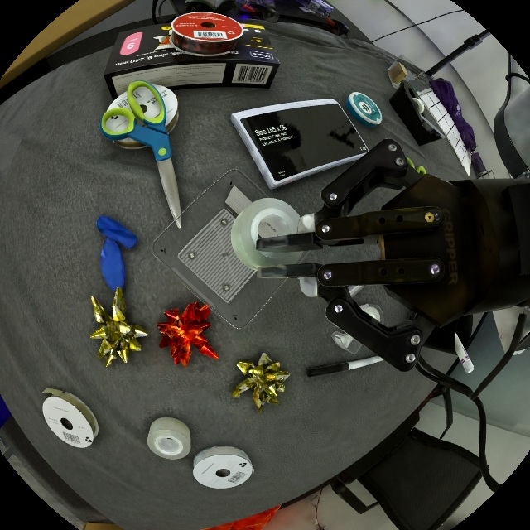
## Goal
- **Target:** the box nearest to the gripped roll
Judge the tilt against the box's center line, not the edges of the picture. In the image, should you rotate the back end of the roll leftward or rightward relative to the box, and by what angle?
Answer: Leftward, 8.0°

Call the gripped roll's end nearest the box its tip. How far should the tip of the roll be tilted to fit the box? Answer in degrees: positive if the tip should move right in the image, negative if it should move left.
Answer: +8.0°

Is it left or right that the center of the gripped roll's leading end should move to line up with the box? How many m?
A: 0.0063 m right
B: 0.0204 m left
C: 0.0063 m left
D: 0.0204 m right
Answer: B

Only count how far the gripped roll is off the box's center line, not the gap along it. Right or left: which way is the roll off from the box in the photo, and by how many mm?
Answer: Right, 20.4 mm

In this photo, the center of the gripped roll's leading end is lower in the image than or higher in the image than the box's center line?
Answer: higher

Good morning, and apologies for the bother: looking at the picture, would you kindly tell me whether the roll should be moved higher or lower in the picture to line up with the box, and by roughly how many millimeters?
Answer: Lower, by 5.6 mm

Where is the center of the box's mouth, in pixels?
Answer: (236, 245)

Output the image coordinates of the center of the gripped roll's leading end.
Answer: (263, 238)

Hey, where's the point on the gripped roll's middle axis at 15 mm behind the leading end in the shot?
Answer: (272, 234)

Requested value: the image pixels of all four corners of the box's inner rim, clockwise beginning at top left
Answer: (149, 247), (234, 166), (313, 244), (240, 331)

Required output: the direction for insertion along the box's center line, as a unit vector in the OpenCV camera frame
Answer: [-0.29, 0.05, 0.96]

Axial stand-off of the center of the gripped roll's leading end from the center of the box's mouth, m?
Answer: Can't tell exactly from nearly end-on: roughly 0.0000 to 0.0130 m. A look from the side would settle it.

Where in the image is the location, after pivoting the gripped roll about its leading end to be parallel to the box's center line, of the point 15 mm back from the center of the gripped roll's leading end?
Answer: (269, 234)

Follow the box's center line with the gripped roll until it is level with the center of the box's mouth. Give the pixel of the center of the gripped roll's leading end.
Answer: (261, 239)
